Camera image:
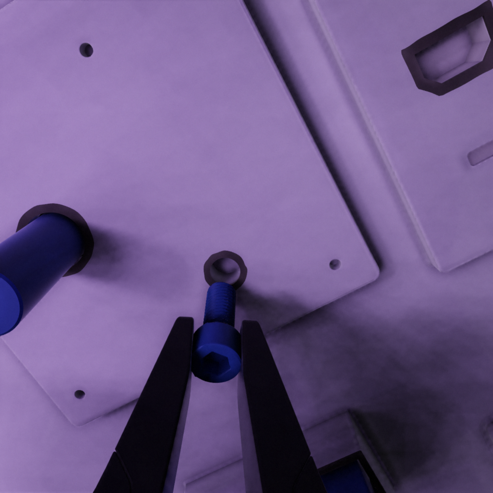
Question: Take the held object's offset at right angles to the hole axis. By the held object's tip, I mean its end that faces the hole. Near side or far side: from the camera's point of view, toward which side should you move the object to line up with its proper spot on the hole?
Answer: Near side
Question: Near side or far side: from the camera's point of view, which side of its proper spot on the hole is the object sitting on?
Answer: Far side
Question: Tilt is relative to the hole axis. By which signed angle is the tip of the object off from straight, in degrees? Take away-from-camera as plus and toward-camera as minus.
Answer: -11°
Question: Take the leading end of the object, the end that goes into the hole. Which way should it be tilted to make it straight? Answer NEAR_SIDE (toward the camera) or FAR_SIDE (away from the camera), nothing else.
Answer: FAR_SIDE
